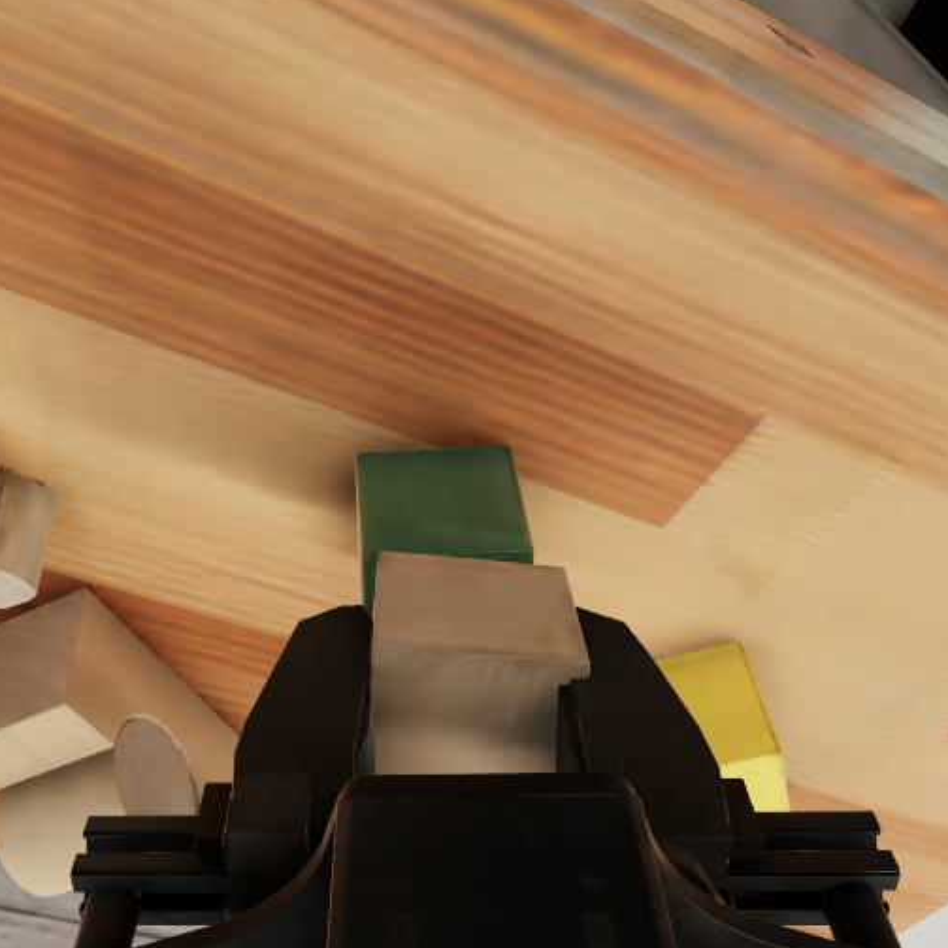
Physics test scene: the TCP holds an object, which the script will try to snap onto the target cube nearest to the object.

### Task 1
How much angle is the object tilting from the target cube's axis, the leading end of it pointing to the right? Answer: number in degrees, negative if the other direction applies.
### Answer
2
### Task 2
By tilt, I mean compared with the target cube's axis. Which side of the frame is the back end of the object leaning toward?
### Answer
Left
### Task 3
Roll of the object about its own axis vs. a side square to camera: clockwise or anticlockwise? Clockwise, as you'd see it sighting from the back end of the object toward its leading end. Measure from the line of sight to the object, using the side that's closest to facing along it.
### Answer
clockwise
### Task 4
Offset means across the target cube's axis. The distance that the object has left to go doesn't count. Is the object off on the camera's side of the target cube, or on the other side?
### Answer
the camera's side
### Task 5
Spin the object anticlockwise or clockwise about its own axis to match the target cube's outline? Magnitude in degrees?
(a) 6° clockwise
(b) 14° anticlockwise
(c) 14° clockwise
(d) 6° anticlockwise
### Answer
d
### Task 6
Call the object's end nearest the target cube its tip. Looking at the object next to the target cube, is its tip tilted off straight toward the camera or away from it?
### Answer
Its tip is tilted off away from the camera.
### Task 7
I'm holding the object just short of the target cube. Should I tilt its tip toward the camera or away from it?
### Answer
Toward the camera.
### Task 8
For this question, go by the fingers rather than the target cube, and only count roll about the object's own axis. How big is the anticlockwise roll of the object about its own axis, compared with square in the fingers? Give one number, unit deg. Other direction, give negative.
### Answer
-7
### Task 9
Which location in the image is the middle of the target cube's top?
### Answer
(446, 615)
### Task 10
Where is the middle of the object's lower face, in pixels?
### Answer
(461, 635)
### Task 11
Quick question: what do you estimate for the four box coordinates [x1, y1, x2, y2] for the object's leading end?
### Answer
[364, 547, 565, 716]
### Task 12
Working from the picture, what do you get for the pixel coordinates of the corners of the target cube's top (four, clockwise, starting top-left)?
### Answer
(361, 560), (536, 552), (523, 665), (365, 673)
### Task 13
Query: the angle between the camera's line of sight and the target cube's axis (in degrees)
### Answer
49°
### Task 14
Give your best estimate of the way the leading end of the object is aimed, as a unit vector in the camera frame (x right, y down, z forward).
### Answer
[0.05, -0.42, 0.91]
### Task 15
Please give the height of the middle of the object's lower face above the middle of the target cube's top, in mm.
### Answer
8.8 mm
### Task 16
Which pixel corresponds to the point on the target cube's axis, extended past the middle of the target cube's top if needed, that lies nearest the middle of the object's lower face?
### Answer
(452, 654)
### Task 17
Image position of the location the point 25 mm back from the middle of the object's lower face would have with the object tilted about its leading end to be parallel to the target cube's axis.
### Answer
(479, 762)
